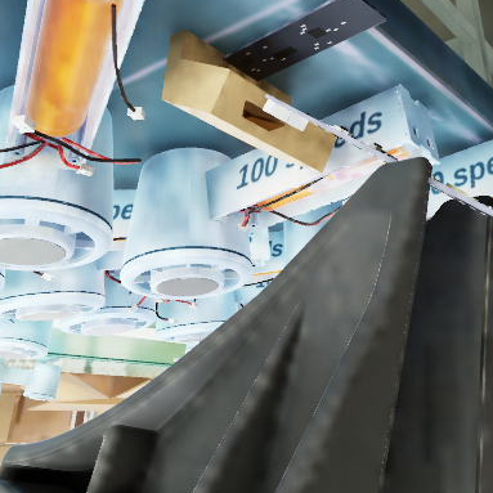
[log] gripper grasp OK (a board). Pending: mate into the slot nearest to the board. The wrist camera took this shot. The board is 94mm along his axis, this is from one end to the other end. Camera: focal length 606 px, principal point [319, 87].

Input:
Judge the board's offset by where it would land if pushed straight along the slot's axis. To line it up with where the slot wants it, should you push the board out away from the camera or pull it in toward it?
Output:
Push out
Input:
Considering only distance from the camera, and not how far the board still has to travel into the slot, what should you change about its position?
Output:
Move it farther from the camera
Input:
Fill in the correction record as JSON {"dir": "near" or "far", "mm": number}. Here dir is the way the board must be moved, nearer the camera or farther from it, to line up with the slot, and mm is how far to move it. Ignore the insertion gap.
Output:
{"dir": "far", "mm": 5.3}
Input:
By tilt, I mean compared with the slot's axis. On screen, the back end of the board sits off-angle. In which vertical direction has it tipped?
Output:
Down
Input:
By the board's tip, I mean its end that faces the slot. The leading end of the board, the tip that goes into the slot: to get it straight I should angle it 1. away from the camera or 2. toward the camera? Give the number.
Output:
2
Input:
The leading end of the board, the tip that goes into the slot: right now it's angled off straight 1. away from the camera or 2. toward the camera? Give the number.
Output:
1
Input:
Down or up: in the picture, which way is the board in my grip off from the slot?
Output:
up
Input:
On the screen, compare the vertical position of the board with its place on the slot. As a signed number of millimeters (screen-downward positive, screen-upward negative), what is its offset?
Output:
-3.4 mm
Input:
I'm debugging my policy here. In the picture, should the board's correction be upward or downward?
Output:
Downward
